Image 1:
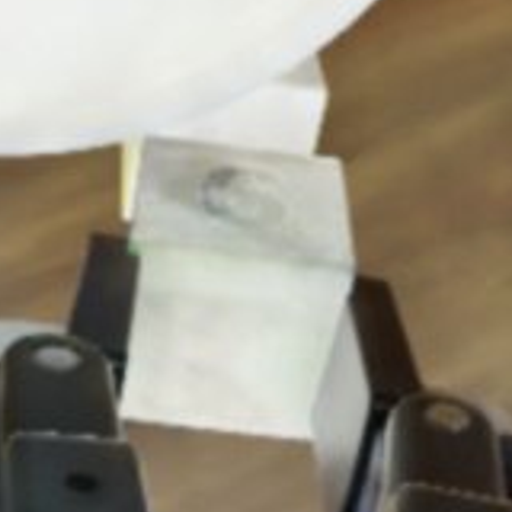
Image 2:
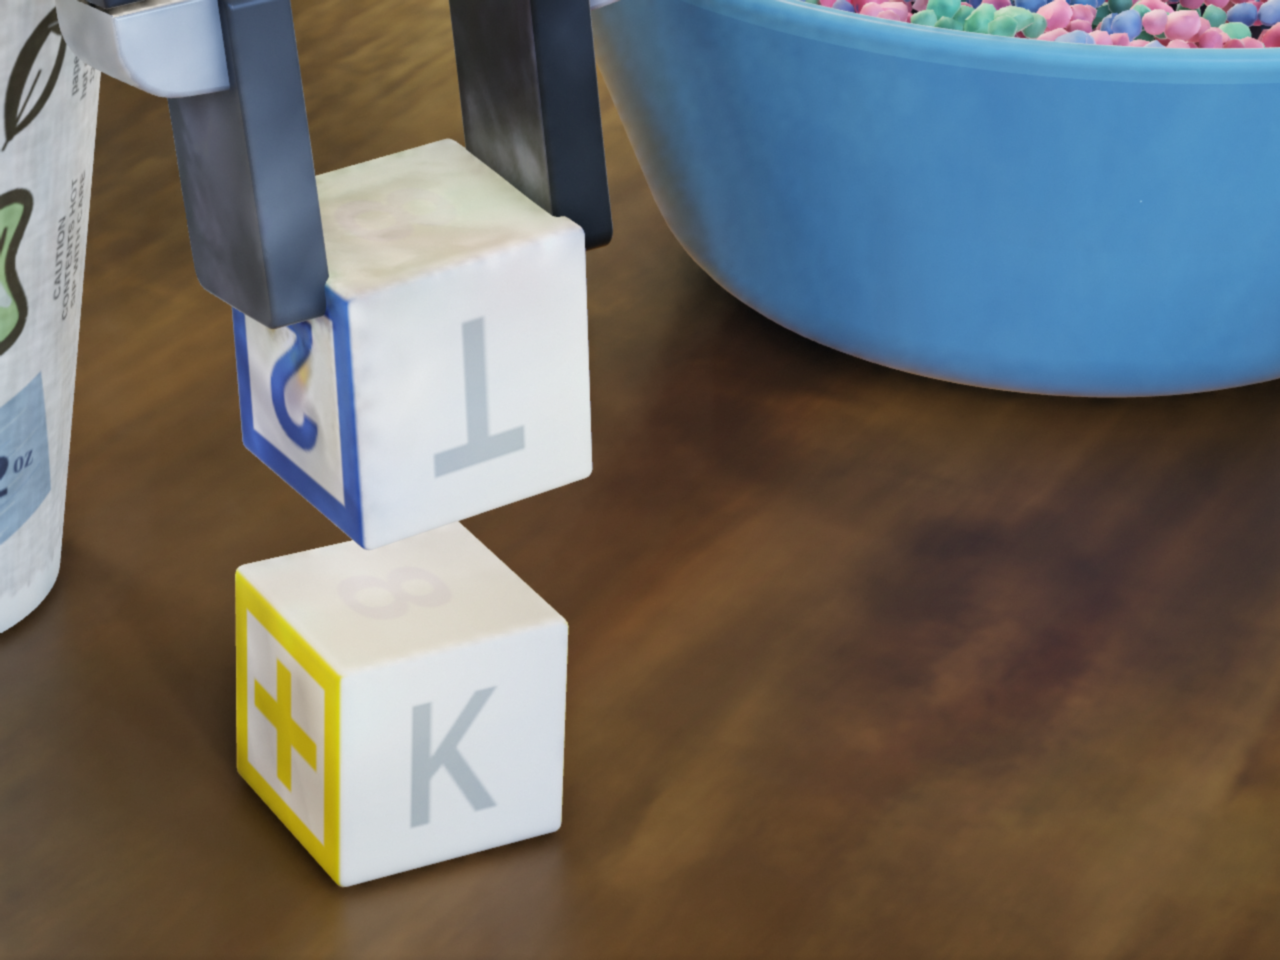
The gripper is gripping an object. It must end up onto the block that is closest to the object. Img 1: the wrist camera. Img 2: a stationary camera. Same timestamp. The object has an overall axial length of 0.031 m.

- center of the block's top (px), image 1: (223, 158)
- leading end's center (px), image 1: (229, 228)
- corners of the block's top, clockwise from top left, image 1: (148, 63), (330, 92), (291, 246), (119, 222)
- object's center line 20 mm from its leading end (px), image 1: (227, 301)
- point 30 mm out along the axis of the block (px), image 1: (234, 257)
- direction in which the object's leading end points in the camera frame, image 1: [0.02, -0.43, 0.90]
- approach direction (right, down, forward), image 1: [-0.06, -0.44, 0.90]
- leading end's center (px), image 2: (416, 463)
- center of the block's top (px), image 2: (400, 591)
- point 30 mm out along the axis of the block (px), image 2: (402, 356)
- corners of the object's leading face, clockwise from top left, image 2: (237, 448), (463, 376), (598, 478), (365, 556)
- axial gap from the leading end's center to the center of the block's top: 18 mm
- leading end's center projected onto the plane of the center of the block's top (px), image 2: (414, 600)
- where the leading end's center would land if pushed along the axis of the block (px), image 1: (223, 173)
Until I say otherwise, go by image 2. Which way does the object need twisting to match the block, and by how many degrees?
Clockwise, 3°
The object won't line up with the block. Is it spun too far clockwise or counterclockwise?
It's spun 3° too far counterclockwise.
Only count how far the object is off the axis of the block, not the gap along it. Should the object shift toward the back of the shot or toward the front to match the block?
Toward the back
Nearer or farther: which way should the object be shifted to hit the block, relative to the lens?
Farther
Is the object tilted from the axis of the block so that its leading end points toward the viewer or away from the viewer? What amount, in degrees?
2 degrees away
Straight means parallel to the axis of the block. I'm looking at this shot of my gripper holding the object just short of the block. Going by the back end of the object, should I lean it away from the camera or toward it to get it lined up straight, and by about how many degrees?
Away from the camera, 2°
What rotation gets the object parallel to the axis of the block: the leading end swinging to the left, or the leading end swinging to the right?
left
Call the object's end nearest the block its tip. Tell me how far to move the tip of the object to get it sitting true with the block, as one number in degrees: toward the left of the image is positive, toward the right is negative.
4°
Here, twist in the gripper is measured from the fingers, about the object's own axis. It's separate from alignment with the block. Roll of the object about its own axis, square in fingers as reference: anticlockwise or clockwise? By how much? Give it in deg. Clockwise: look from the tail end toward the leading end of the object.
3 degrees anticlockwise
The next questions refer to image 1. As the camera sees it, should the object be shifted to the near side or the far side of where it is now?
the near side
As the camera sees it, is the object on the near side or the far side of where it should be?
the far side
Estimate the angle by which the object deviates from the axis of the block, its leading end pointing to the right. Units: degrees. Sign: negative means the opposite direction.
4
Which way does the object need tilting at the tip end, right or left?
Left
